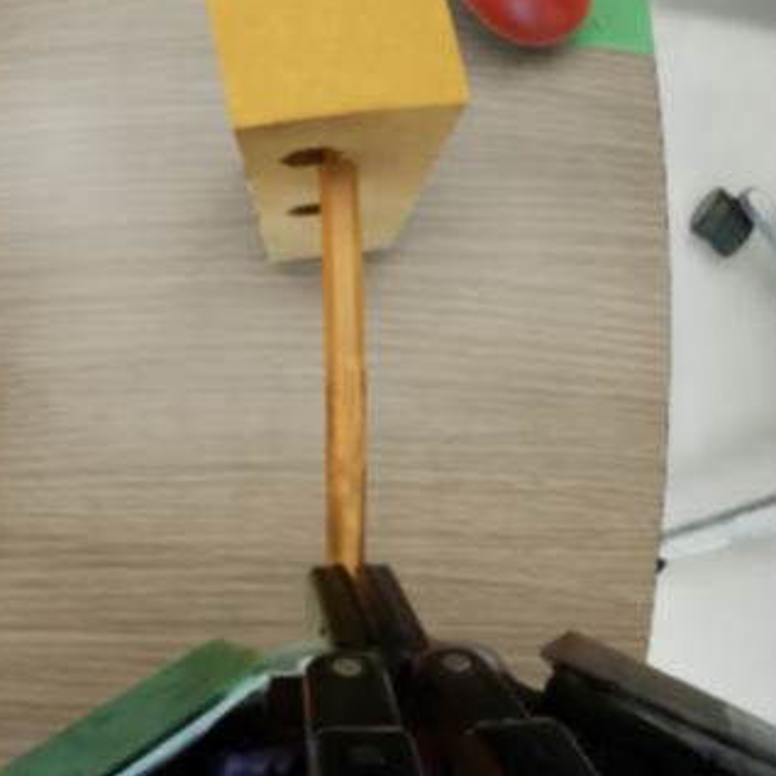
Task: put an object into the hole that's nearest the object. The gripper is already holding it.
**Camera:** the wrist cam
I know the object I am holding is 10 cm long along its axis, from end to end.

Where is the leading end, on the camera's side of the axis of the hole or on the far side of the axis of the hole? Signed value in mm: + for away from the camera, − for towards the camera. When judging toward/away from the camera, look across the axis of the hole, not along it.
4

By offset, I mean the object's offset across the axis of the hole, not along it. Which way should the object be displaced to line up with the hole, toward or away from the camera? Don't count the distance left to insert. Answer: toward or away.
toward

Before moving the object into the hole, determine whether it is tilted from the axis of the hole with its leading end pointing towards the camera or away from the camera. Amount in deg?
1 degree towards

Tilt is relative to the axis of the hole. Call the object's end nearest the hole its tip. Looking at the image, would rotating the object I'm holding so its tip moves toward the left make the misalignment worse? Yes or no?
No

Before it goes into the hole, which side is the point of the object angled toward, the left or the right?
It's angled toward the right.

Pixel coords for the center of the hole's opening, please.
[311, 157]

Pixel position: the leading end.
[337, 162]

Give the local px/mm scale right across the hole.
5.5

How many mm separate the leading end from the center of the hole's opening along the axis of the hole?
0 mm

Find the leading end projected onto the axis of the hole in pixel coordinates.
[311, 159]

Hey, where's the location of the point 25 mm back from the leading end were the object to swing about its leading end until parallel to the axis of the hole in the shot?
[360, 290]

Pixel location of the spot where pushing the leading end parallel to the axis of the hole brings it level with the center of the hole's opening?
[337, 159]
